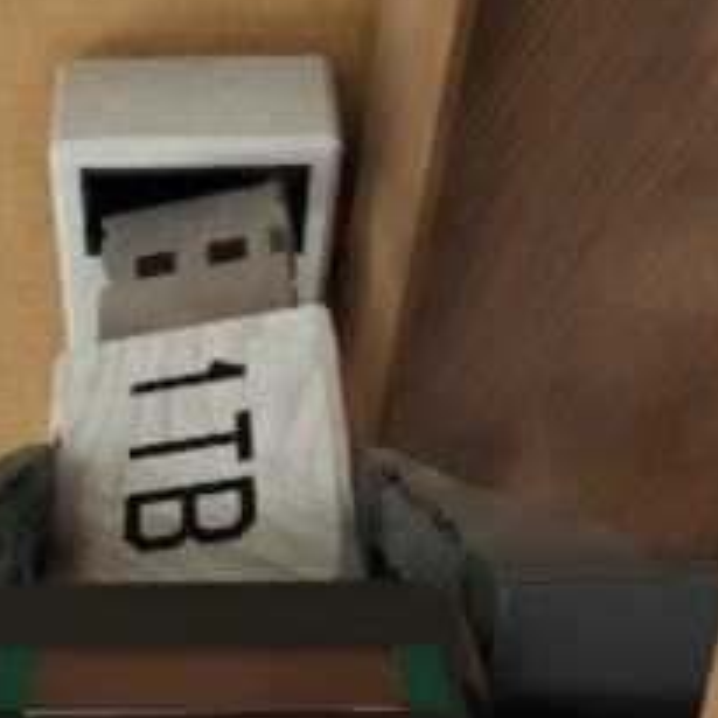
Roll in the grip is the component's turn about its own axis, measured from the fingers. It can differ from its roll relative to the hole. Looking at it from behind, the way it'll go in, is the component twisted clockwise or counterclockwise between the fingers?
counterclockwise

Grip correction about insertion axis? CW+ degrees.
+12°

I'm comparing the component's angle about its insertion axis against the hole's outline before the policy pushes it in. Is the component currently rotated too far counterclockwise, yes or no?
Yes.
